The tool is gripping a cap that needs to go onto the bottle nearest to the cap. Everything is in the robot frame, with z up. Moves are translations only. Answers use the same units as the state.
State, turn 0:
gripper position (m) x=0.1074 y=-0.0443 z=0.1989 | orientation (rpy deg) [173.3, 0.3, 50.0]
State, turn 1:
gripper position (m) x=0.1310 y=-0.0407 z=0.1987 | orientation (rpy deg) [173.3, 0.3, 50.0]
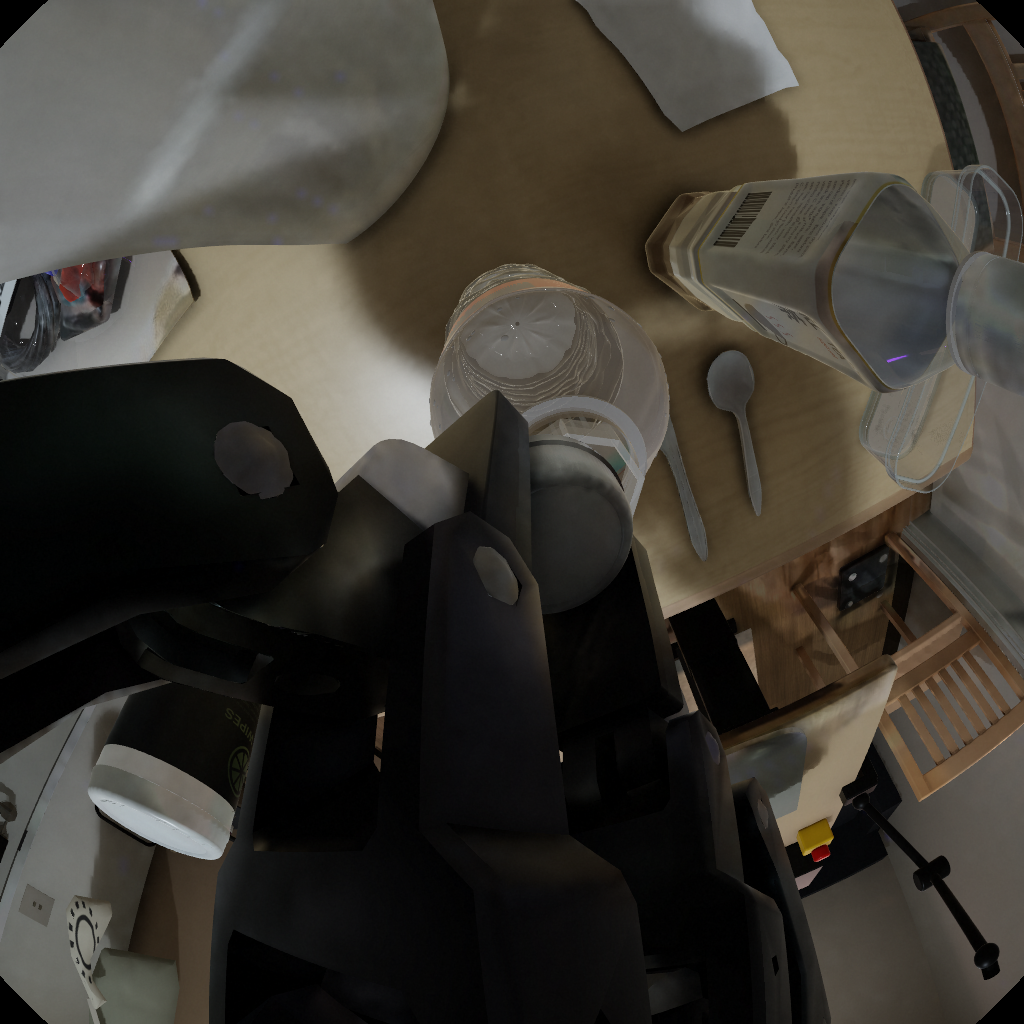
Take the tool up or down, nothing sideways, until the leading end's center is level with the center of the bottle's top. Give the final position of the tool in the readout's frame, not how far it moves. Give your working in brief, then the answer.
Now at x=0.1310 y=-0.0407 z=0.1987
Move by x=0.0000 y=0.0000 z=-0.0051
x: 0.1310 + 0.0000 = 0.1310
y: -0.0407 + 0.0000 = -0.0407
z: 0.1987 - 0.0051 = 0.1936
Answer: x=0.1310 y=-0.0407 z=0.1936
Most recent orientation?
[173.3, 0.3, 50.0]
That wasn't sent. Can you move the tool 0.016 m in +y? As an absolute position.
x=0.1310 y=-0.0247 z=0.1987
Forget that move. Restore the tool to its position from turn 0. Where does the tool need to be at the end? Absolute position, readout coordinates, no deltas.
x=0.1074 y=-0.0443 z=0.1989
